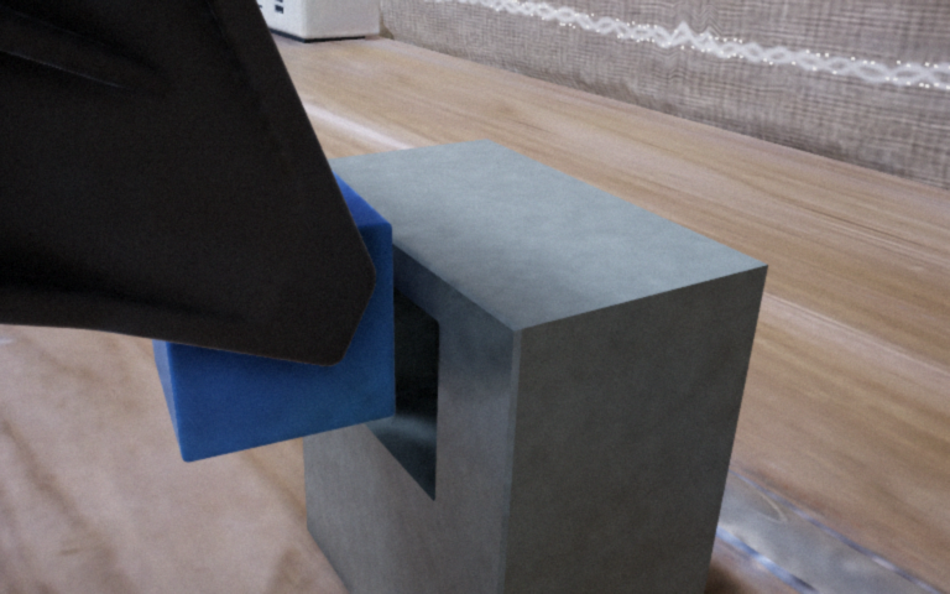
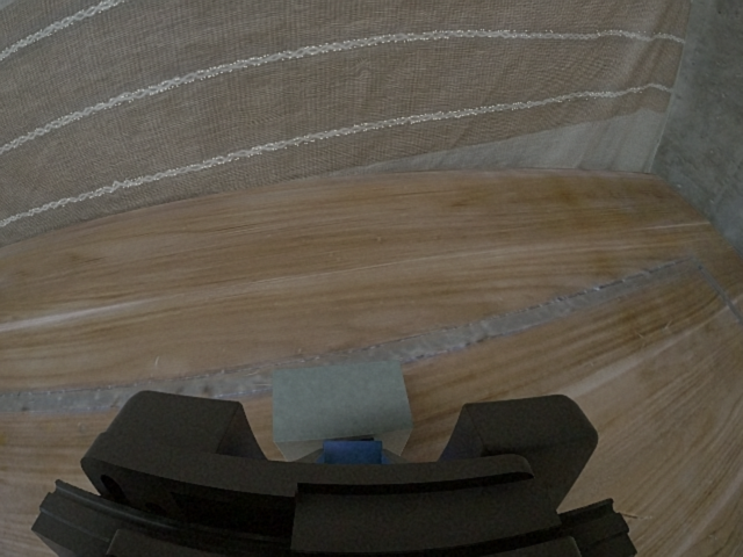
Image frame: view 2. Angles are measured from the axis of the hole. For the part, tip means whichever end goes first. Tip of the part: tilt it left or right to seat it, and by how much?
Left by 7.1°
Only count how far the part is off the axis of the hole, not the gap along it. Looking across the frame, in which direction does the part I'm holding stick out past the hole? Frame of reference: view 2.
To the right.
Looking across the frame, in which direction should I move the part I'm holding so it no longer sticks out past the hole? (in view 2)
To the left.
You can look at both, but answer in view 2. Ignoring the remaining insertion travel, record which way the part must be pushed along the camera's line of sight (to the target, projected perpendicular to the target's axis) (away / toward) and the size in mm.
Away, 14.1 mm
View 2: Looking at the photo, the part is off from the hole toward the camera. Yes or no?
Yes
